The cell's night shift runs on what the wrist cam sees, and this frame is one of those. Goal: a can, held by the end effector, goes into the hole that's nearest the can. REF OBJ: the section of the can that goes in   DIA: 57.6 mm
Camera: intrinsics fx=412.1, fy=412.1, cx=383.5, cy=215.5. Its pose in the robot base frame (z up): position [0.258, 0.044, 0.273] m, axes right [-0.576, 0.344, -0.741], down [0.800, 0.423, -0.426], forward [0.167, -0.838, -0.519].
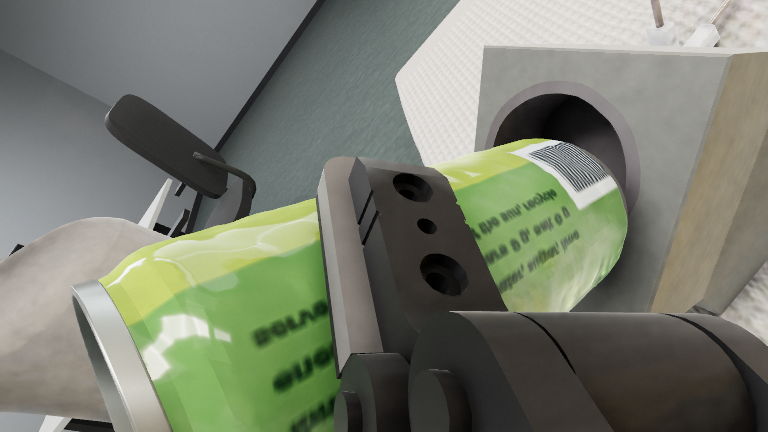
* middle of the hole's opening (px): (548, 170)
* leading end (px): (550, 211)
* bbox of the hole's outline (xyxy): [491, 93, 626, 242]
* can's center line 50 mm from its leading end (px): (472, 255)
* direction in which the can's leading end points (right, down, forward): [0.72, -0.26, 0.65]
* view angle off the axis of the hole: 36°
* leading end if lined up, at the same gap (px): (532, 175)
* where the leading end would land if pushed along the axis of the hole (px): (566, 205)
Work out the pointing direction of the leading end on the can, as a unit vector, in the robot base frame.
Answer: [-0.52, -0.40, -0.76]
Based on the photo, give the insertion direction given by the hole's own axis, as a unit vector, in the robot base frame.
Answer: [-0.57, -0.25, -0.78]
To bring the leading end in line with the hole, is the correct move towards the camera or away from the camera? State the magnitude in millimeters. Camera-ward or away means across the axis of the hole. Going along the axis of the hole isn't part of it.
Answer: away, 2.0 mm
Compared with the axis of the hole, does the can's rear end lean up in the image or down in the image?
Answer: down
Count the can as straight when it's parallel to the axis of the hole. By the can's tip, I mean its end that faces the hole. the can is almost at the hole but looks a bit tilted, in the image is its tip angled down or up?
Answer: its tip is angled up.
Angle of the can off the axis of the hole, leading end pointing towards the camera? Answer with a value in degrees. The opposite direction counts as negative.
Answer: -9
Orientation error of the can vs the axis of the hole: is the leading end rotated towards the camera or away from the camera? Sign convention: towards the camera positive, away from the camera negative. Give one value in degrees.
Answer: -9
